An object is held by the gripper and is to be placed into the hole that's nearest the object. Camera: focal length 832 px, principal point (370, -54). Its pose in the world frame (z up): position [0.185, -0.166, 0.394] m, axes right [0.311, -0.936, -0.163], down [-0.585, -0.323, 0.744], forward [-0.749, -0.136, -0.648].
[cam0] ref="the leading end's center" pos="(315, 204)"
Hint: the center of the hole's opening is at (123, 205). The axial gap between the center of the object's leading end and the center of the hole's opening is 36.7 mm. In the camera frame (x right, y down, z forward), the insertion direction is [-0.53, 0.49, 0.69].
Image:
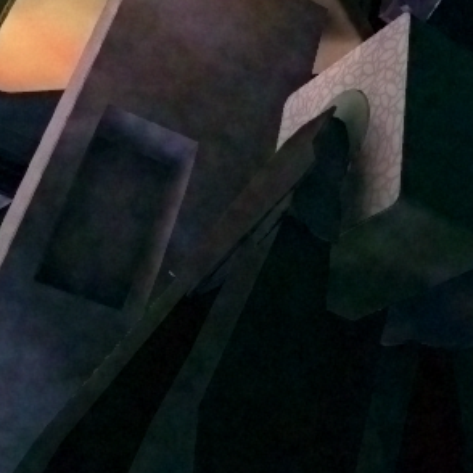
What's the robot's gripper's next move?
Swing the object's tail end 8 degrees to the left and 6 degrees toward the bottom of the picture, pivoting on its leading end. Shift the object 25.5 mm to the left and 5.5 mm toward the top of the picture. Then slide it straight in.
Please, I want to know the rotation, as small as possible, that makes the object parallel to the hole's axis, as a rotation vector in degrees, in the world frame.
[-2, -7, 7]
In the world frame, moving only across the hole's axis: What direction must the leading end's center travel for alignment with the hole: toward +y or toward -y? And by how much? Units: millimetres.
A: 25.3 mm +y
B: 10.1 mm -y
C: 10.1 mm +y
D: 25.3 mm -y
A
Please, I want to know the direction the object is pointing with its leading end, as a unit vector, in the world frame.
[-0.92, 0.36, 0.13]
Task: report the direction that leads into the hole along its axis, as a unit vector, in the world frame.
[-0.97, 0.24, 0.00]
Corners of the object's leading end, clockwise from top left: (285, 98), (366, 143), (349, 323), (250, 281)
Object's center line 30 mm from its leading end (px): (424, 141)
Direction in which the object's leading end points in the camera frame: [-0.64, 0.53, 0.56]
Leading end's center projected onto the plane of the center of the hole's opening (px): (233, 250)
